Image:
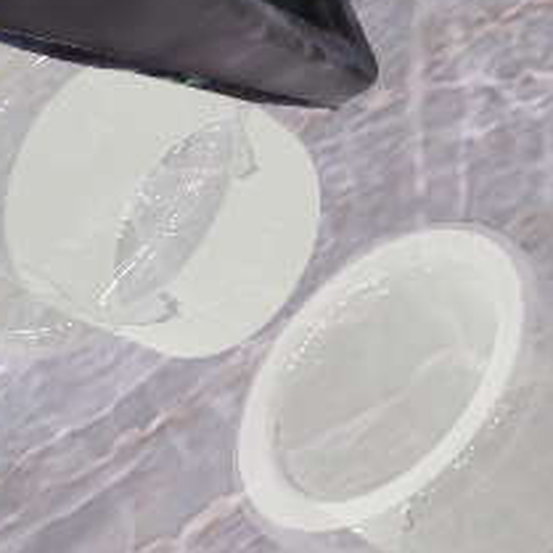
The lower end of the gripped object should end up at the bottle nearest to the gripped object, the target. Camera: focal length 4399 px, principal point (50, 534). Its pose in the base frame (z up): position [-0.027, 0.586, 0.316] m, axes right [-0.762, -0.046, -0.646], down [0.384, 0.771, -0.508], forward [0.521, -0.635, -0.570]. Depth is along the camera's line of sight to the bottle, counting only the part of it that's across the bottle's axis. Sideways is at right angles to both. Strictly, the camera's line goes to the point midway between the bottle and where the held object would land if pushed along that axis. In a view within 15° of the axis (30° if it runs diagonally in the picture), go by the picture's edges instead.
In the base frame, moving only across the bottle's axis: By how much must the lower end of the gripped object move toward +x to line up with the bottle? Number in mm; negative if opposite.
-2.0

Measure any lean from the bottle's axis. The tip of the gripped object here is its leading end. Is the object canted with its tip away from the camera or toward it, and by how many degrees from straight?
Tip away from the camera, 12.9°

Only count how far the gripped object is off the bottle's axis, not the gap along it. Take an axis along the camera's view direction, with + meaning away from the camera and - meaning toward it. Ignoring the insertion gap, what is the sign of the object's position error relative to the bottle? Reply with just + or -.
+

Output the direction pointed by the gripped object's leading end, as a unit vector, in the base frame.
[0.02, -0.26, -0.97]

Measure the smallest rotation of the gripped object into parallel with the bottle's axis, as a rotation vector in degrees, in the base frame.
[15, 1, 0]

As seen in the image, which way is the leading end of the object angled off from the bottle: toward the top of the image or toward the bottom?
top

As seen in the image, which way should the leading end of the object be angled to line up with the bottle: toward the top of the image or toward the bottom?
bottom

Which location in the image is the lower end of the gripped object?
(215, 236)

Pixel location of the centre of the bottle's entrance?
(378, 377)

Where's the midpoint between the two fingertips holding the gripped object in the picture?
(70, 90)

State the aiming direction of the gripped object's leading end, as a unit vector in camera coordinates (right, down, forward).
[0.62, 0.30, 0.72]

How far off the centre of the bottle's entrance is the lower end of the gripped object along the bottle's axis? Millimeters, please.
20.8 mm

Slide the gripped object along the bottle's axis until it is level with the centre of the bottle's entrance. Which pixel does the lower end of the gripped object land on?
(360, 363)
